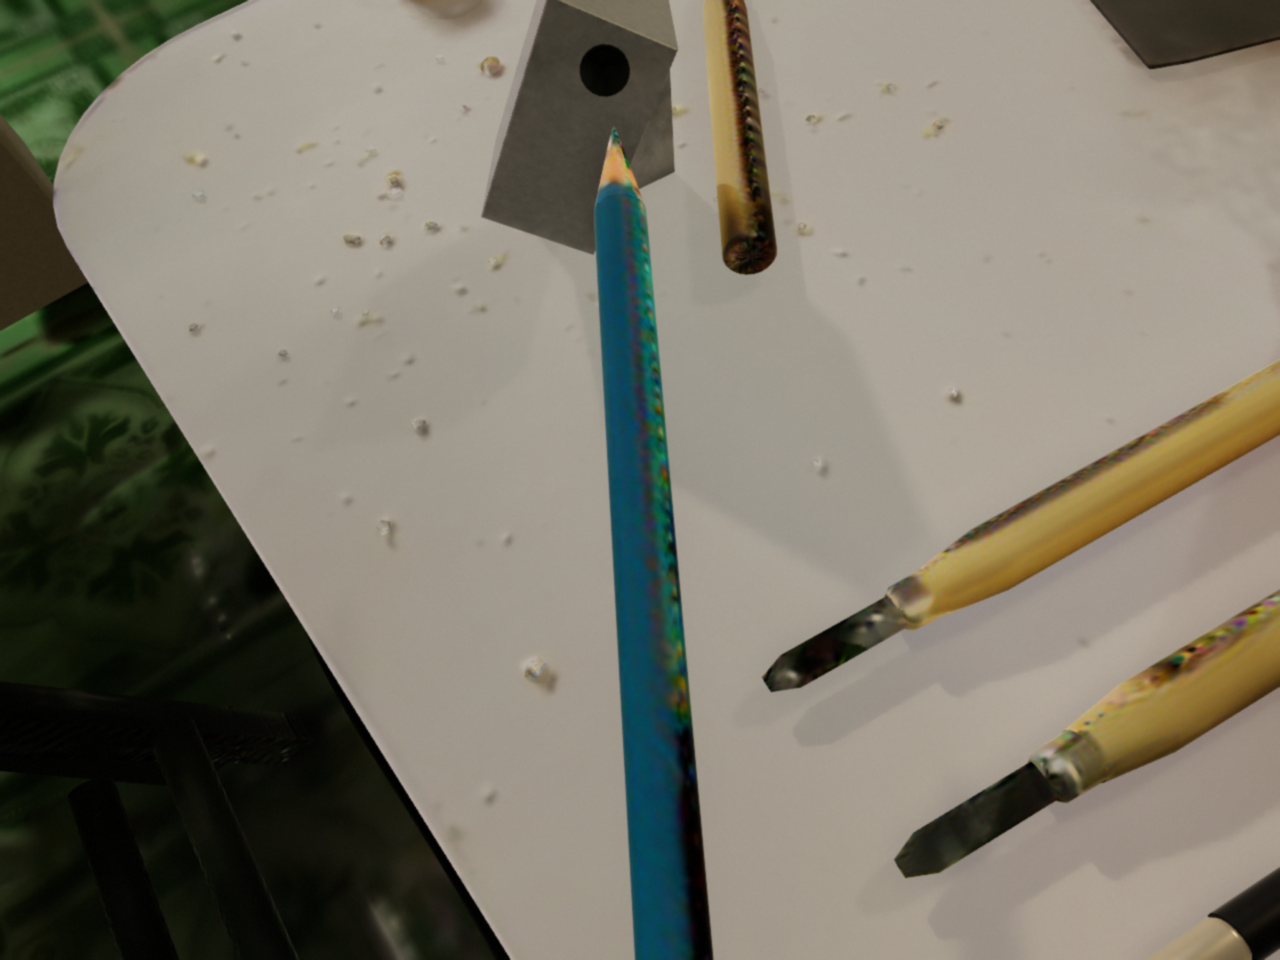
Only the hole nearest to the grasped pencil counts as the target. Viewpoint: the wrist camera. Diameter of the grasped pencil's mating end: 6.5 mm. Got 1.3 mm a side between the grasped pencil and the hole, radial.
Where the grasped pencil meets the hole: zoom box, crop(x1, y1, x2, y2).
crop(480, 0, 860, 380)
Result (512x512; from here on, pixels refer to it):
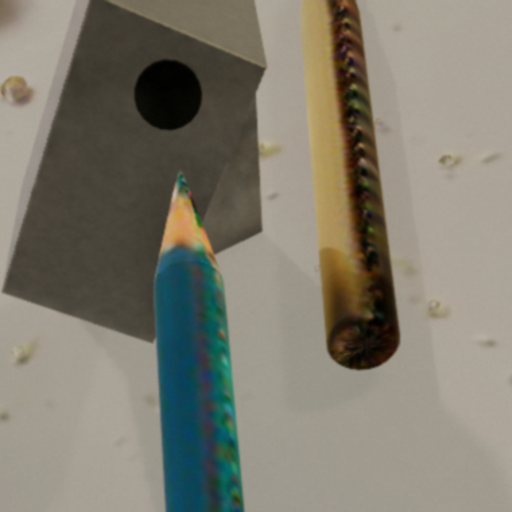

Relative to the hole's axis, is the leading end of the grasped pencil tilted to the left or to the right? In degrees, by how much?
1.6 degrees left

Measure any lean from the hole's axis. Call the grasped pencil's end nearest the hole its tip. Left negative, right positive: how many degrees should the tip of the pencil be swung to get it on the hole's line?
1.6°

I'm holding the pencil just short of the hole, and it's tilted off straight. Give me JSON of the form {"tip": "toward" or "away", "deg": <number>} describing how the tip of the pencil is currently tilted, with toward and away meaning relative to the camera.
{"tip": "toward", "deg": 19.3}

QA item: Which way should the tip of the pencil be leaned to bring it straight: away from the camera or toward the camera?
The tip should be leaned 19.3° away from the camera.

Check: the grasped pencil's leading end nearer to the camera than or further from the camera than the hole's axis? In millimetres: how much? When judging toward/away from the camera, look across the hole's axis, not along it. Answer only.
3 mm nearer

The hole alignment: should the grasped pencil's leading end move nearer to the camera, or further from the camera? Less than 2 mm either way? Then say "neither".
Further
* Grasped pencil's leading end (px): (180, 170)
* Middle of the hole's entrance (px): (168, 95)
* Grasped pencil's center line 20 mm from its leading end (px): (190, 307)
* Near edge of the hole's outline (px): (166, 59)
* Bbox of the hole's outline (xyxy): [134, 59, 201, 130]
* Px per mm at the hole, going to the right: 7.5
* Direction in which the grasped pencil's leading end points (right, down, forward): [-0.07, -0.90, 0.43]
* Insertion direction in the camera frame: [-0.04, -0.71, 0.71]
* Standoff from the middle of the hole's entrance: 31 mm
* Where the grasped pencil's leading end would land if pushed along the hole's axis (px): (176, 72)
